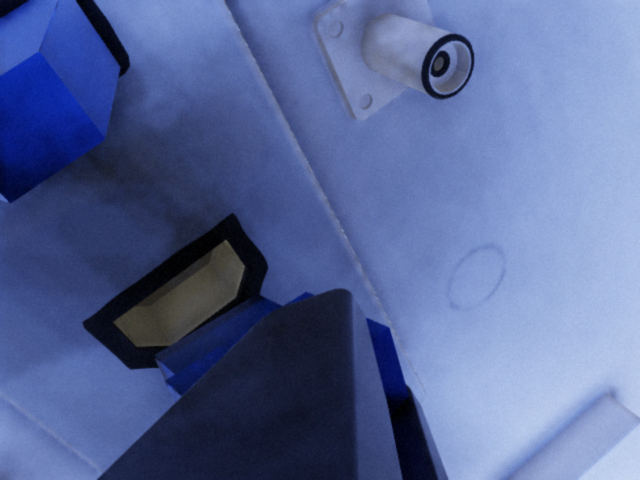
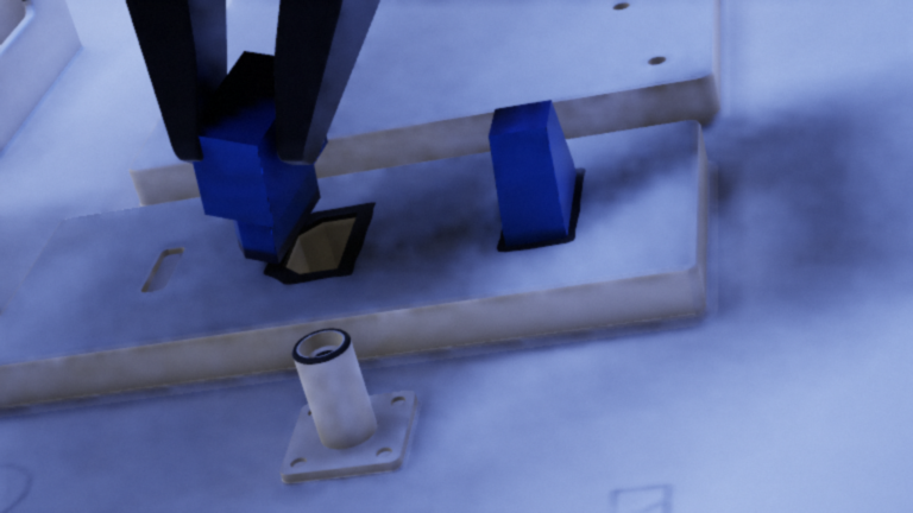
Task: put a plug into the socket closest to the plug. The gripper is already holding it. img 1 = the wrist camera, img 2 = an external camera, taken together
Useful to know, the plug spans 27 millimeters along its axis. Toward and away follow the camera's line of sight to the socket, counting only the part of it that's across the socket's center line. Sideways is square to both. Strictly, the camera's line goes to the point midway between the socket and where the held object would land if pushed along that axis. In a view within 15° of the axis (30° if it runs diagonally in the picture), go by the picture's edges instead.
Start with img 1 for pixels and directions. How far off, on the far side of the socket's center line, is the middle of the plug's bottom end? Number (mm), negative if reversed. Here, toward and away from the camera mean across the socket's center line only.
6.3
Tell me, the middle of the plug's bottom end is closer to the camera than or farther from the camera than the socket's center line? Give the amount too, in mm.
farther, 6.3 mm
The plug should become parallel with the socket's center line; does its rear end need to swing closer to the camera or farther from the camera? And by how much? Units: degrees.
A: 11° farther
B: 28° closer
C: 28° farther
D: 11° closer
A
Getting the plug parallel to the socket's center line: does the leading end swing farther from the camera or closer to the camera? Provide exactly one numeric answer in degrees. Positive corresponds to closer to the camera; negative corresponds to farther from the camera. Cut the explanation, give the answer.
11
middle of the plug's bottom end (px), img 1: (217, 346)
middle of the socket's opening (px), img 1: (186, 302)
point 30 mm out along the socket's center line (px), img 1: (284, 452)
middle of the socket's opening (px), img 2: (320, 243)
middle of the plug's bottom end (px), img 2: (278, 226)
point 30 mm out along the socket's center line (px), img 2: (269, 77)
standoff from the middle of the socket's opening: 4.0 mm
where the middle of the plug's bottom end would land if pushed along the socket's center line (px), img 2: (284, 247)
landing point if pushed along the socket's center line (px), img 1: (207, 331)
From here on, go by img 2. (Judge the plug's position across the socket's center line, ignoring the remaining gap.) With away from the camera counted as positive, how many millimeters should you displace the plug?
-2.4 mm
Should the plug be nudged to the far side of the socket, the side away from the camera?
No
